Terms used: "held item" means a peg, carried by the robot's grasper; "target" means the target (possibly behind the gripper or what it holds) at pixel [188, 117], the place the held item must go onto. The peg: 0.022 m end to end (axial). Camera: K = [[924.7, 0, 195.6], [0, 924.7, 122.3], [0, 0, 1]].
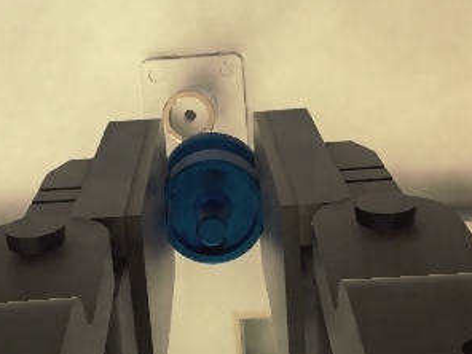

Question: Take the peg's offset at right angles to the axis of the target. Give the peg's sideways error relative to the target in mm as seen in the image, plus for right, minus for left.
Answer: +4.6 mm

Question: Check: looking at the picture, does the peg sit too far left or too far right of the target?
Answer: Too far right

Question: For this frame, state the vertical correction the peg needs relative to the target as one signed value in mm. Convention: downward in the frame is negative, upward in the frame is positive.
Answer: +7.5 mm

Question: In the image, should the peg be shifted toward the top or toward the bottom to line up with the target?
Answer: Toward the top

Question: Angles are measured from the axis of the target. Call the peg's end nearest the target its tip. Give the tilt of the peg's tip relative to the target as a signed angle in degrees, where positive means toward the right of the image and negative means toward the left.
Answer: -3.5°

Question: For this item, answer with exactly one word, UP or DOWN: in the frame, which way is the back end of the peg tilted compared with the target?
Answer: DOWN

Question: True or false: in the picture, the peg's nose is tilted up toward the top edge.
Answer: True

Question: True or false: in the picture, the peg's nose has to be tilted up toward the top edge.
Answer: False
